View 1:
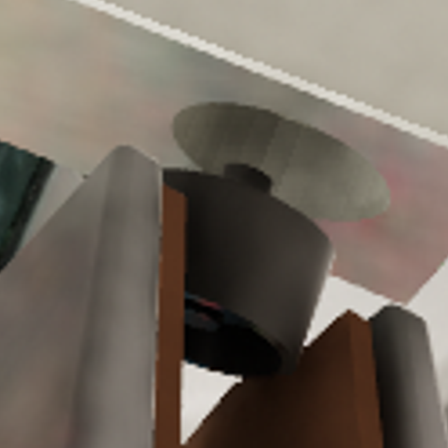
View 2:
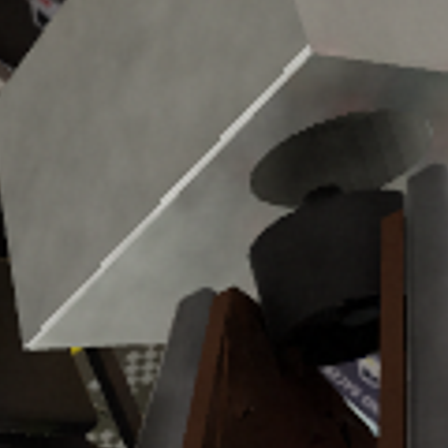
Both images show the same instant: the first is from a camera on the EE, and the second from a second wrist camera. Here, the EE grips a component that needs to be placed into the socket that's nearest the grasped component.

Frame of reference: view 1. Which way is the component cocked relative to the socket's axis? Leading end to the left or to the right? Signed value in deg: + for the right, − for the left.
-1.1

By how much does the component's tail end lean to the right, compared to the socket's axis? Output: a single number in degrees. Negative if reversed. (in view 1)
1.1

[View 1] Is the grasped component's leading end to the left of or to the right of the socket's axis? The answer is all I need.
Left

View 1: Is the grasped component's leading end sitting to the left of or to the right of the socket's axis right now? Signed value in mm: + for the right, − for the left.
-1.8

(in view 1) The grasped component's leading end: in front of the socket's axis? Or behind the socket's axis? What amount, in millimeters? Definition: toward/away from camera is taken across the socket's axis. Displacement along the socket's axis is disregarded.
2.0 mm in front

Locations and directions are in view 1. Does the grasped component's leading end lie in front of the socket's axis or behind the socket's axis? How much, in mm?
2.0 mm in front

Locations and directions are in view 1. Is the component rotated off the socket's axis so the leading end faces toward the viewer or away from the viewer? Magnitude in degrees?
0.5° away

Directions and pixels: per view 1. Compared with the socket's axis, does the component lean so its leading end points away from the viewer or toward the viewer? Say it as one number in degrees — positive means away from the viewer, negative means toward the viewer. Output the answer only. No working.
0.5
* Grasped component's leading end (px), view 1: (248, 176)
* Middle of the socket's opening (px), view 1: (278, 163)
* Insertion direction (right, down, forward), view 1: [0.40, -0.85, 0.34]
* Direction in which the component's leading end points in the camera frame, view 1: [0.38, -0.85, 0.35]
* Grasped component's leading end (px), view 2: (323, 195)
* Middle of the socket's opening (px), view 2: (342, 161)
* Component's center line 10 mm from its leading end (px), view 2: (354, 295)
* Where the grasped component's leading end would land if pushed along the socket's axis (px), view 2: (315, 170)
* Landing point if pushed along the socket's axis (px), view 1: (260, 145)
